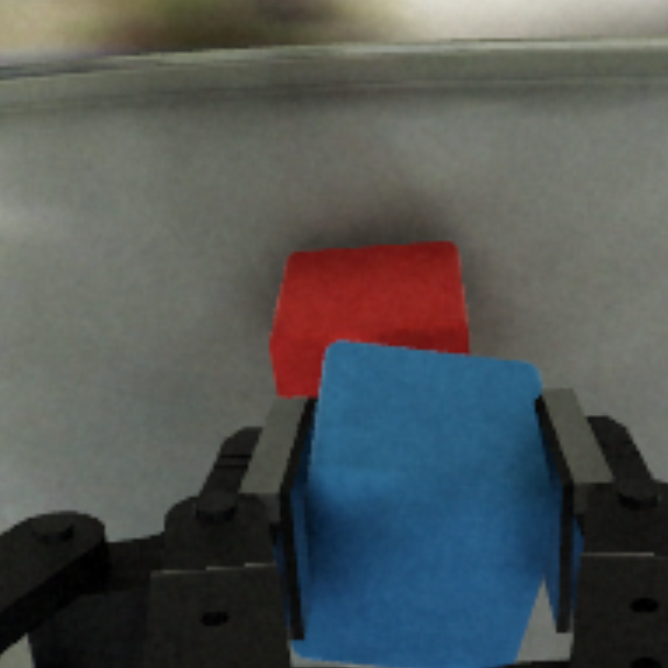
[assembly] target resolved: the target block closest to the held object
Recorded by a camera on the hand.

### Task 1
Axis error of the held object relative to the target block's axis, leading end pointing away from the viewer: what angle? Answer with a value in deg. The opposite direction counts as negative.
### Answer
+1.3
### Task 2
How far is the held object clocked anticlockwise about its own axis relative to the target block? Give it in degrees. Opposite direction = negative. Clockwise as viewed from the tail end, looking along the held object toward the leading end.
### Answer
-12.4
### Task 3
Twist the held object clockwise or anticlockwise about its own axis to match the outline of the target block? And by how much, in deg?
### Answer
12.4° anticlockwise
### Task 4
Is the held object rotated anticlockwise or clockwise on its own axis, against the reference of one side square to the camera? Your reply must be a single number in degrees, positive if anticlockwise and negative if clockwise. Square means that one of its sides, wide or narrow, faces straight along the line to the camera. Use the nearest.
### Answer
-9.3
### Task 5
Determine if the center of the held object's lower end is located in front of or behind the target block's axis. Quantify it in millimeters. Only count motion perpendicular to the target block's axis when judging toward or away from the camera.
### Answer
8.7 mm in front
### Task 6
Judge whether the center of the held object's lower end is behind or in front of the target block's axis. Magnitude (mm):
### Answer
8.7 mm in front
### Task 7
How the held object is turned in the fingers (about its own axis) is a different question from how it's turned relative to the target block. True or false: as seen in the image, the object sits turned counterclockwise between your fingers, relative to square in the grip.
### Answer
False
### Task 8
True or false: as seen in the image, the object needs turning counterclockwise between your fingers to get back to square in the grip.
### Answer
True
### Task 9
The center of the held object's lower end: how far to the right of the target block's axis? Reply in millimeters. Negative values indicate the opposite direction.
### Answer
+7.3
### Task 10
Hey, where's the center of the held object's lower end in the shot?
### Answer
(418, 441)
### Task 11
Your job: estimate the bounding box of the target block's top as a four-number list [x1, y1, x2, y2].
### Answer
[268, 329, 475, 508]
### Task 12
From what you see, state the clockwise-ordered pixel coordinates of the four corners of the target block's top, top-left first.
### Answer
(268, 343), (466, 329), (475, 498), (297, 508)
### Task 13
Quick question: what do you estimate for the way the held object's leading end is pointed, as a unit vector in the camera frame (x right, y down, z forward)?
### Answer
[0.01, -0.41, 0.91]
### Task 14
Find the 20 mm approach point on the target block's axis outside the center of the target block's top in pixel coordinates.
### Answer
(375, 496)
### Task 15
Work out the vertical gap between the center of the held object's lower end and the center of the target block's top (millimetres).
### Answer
16.0
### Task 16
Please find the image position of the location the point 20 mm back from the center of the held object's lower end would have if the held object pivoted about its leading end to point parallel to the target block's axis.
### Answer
(420, 521)
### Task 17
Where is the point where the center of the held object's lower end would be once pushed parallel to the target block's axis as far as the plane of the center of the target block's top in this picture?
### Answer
(416, 387)
